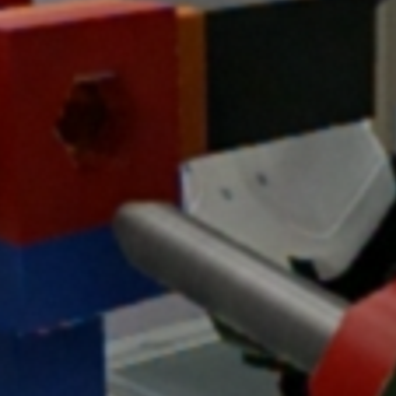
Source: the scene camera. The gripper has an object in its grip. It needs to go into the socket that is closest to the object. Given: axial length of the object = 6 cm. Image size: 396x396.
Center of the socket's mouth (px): [100, 122]
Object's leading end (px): [126, 220]
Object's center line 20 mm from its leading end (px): [277, 308]
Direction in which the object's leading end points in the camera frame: [-0.67, -0.34, 0.66]
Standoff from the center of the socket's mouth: 3.7 mm
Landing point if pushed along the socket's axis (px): [98, 212]
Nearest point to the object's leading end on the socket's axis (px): [128, 128]
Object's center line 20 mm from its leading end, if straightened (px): [294, 268]

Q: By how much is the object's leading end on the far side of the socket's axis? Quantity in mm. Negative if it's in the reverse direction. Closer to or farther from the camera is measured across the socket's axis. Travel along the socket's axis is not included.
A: +2.3

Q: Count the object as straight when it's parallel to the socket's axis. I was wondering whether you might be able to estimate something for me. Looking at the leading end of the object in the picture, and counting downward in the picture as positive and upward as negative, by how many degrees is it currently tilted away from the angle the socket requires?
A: -9°
